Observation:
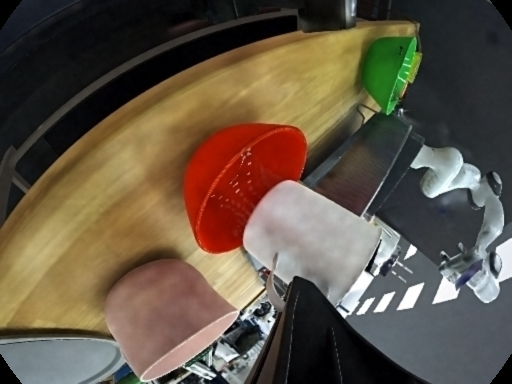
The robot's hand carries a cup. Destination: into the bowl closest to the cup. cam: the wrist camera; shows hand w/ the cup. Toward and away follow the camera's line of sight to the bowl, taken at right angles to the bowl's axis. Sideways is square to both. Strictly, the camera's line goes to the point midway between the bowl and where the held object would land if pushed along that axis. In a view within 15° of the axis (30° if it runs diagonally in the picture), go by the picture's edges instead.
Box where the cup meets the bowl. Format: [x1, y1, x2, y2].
[140, 90, 370, 320]
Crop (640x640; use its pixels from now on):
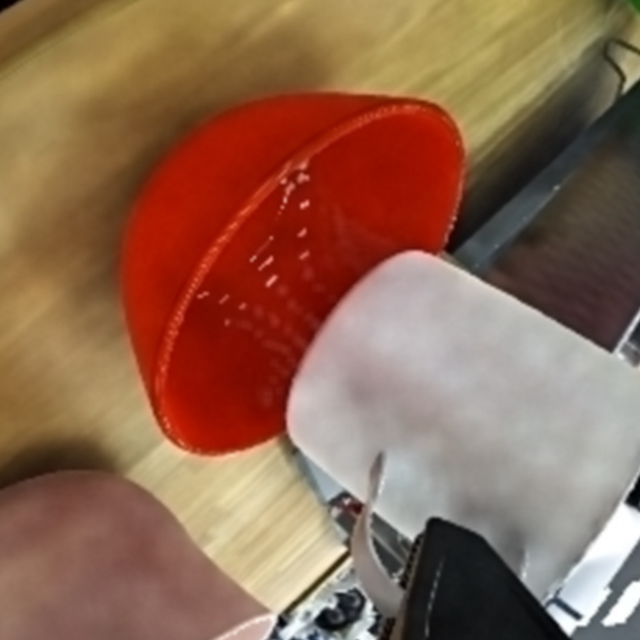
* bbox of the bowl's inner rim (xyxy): [165, 113, 454, 448]
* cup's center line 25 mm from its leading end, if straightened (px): (426, 402)
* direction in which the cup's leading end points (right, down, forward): [-0.74, -0.47, 0.48]
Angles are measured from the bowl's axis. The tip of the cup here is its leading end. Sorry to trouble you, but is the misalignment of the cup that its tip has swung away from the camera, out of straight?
Yes
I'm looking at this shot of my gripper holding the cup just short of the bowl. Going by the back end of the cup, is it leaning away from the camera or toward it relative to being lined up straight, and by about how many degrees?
Toward the camera, 3.0°
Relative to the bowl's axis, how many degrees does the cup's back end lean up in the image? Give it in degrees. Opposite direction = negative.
5.0
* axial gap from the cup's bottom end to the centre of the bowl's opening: 7.5 mm
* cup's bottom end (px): (361, 349)
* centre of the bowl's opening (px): (331, 298)
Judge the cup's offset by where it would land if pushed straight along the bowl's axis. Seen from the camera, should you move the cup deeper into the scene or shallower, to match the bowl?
Shallower
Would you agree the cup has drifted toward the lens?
No
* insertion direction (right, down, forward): [-0.70, -0.56, 0.44]
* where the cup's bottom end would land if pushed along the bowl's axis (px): (343, 334)
